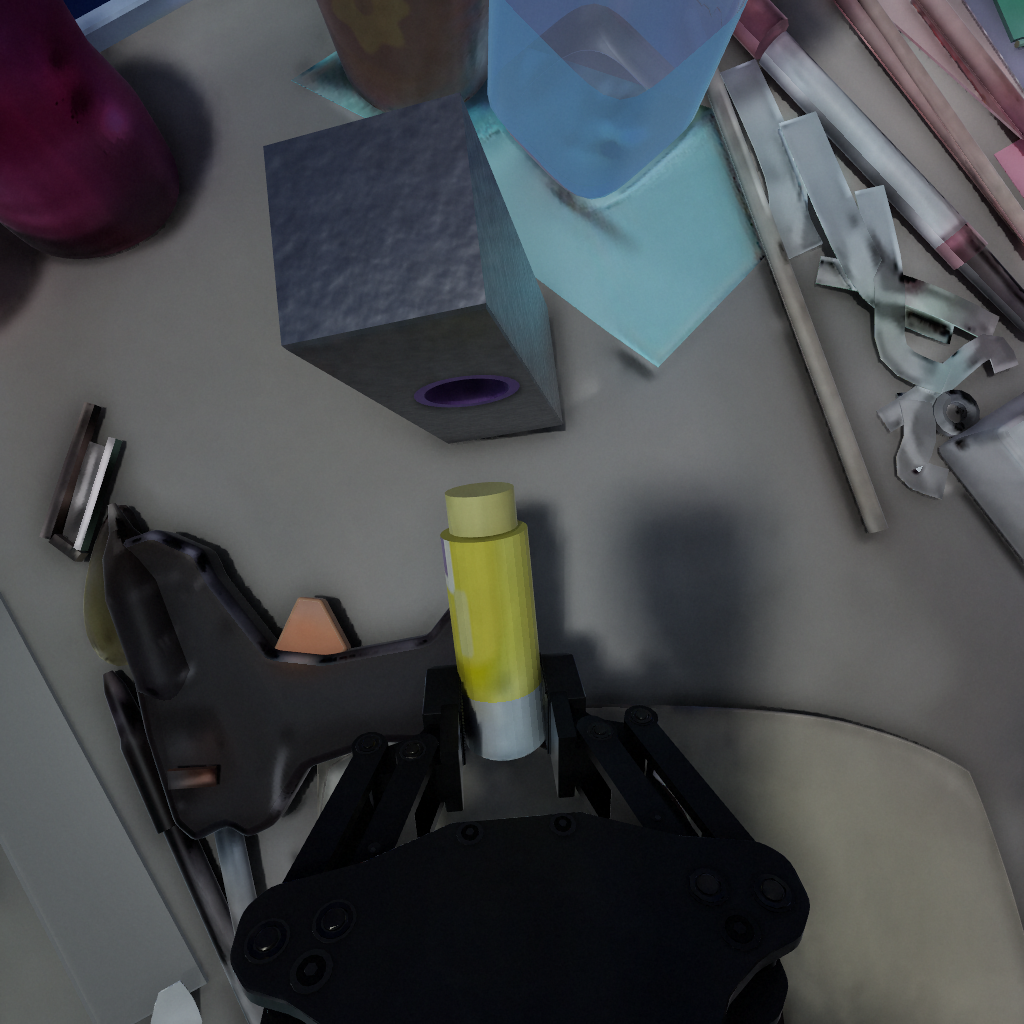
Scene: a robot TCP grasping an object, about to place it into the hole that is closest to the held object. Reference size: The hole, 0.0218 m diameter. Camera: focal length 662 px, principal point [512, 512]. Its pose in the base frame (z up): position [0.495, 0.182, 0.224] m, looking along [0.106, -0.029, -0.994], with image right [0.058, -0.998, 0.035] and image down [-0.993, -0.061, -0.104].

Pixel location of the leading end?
[479, 489]

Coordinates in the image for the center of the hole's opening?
[467, 392]

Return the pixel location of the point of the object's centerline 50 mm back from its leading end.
[500, 683]

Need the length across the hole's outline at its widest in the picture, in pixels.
86 px

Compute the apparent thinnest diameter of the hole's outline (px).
25 px

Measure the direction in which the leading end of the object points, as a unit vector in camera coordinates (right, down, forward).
[-0.10, -0.97, -0.23]

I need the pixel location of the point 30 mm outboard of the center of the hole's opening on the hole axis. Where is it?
[481, 509]

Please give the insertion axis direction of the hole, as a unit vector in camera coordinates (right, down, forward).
[-0.12, -0.99, 0.10]

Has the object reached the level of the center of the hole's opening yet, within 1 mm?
No

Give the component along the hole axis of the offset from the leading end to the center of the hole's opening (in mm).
26 mm

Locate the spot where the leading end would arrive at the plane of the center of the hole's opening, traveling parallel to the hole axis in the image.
[466, 379]

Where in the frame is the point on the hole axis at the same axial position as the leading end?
[479, 495]

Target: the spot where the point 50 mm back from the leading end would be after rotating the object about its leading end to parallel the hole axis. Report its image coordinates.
[505, 707]

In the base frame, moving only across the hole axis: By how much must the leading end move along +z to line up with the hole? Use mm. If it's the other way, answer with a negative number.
-11

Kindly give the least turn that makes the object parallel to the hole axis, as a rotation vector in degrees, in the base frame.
[-3, 19, 0]

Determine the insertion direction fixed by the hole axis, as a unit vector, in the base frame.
[0.98, 0.18, 0.00]

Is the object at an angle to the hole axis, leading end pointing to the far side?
No

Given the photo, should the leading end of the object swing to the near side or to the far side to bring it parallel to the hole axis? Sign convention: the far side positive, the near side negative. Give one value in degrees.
+19

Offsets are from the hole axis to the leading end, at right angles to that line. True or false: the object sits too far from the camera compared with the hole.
False

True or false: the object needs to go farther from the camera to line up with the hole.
True

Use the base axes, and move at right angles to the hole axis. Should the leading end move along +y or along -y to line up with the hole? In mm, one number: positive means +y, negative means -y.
0
